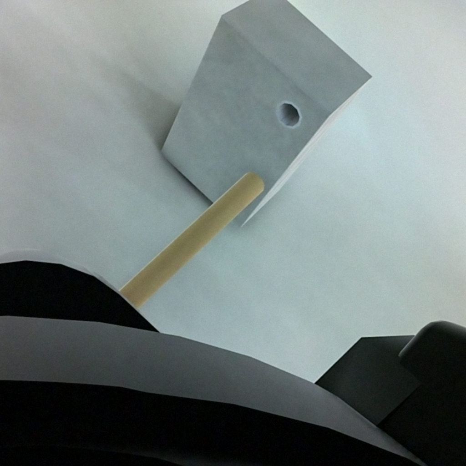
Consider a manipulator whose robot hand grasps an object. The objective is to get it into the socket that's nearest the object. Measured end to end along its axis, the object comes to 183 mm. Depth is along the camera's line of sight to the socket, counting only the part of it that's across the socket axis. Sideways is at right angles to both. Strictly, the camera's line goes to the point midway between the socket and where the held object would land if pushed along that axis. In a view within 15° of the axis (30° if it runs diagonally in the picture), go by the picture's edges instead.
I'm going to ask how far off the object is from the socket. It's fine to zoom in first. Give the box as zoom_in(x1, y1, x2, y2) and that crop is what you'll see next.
zoom_in(190, 40, 370, 220)
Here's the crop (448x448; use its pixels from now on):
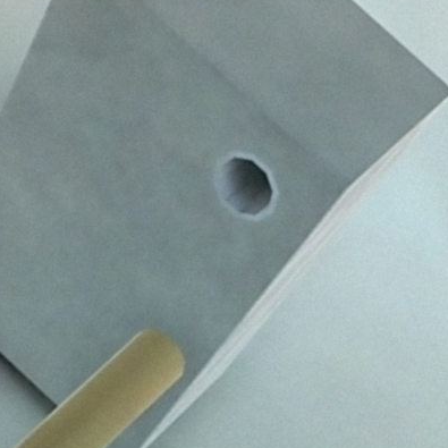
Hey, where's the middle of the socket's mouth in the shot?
[245, 186]
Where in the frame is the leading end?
[160, 354]
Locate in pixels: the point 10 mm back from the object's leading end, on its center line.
[106, 403]
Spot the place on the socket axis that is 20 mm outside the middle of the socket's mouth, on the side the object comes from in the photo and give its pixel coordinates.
[155, 261]
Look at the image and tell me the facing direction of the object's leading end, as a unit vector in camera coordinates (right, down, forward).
[0.60, -0.59, 0.55]
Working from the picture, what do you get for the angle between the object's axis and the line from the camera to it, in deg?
51
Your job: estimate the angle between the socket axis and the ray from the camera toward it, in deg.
41
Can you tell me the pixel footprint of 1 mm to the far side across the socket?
6.2
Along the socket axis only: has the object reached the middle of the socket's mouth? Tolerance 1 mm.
No
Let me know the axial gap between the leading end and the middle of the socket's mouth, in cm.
2.87
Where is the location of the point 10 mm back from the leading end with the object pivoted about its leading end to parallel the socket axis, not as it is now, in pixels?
[108, 400]
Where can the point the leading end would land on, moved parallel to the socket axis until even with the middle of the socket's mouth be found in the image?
[288, 238]
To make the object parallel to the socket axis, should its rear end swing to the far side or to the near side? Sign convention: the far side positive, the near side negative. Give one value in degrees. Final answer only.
-3
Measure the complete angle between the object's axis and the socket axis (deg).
3
